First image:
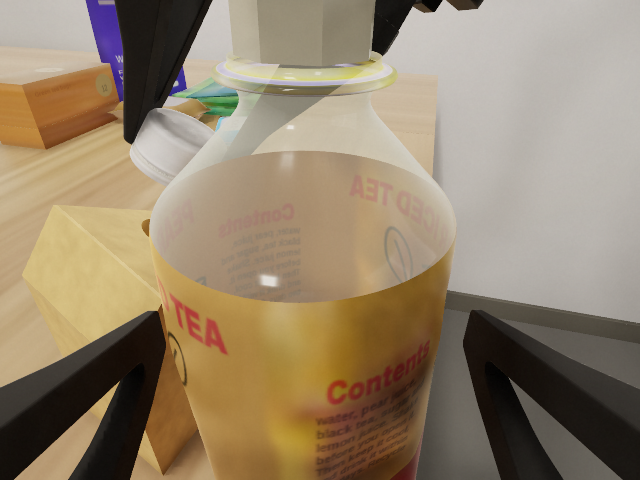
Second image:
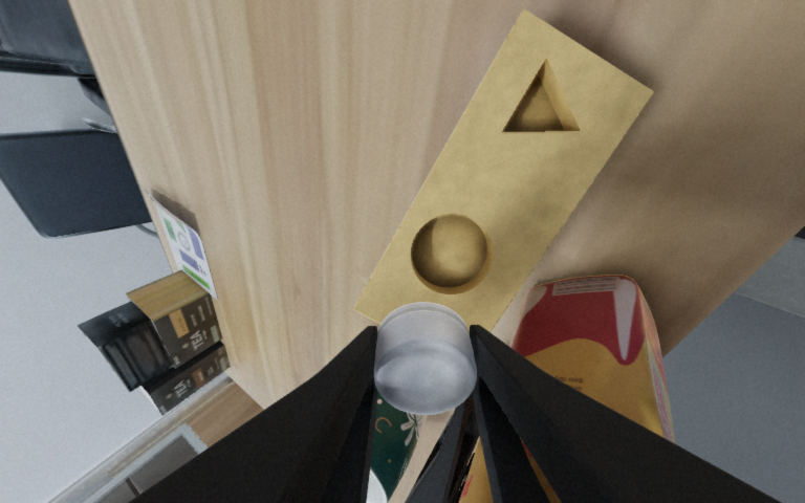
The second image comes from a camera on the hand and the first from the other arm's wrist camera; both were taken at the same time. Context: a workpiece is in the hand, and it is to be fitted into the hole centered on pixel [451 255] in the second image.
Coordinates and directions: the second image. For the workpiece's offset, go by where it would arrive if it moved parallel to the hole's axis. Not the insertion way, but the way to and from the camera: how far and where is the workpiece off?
17.7 mm too far from the camera
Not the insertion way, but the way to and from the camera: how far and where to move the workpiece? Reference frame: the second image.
17.7 mm closer to the camera
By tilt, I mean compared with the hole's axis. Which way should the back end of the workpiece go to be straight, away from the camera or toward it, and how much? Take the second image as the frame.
Toward the camera, 13 degrees.
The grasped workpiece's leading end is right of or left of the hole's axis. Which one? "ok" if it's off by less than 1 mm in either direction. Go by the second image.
Left
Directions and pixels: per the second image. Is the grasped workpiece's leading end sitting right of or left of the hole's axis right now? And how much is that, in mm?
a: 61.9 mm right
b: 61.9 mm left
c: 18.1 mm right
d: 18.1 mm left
d
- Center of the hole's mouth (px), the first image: [180, 239]
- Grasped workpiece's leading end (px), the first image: [173, 168]
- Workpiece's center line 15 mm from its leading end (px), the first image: [189, 132]
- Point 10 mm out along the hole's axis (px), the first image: [190, 220]
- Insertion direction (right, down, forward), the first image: [-0.52, 0.83, 0.20]
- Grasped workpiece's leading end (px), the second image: [422, 341]
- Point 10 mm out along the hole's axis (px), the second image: [455, 260]
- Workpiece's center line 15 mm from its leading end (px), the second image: [425, 378]
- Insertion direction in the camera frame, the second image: [0.04, -0.18, 0.98]
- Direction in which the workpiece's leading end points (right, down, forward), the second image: [0.02, -0.40, 0.92]
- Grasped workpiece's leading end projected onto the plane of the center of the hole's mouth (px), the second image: [420, 305]
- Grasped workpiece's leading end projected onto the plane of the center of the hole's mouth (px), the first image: [135, 240]
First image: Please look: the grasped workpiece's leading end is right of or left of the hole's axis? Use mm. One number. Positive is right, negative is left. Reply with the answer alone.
-14.9
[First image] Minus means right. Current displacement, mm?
14.9 mm
